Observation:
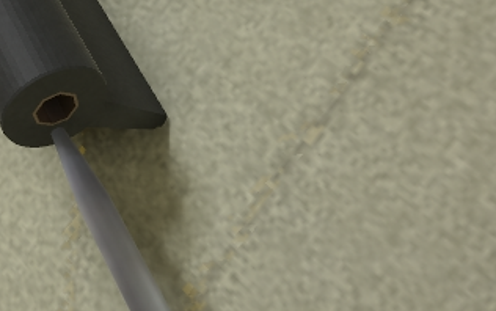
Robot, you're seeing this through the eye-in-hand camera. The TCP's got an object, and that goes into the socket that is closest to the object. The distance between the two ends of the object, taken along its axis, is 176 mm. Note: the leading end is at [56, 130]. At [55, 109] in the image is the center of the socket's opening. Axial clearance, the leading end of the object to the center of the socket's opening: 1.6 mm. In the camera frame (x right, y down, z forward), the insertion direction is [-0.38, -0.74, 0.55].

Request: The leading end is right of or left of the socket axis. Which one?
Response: Left
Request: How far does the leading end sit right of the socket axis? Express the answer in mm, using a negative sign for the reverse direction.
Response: -2
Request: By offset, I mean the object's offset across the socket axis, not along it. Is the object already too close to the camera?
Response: No
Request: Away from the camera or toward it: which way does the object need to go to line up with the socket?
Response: toward
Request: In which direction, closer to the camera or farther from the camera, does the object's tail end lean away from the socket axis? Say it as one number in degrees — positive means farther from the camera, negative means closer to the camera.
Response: 0
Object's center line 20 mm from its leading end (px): [98, 213]
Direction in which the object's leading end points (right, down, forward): [-0.37, -0.75, 0.55]
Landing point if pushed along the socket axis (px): [53, 124]
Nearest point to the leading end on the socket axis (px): [59, 115]
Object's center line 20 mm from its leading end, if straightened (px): [99, 213]
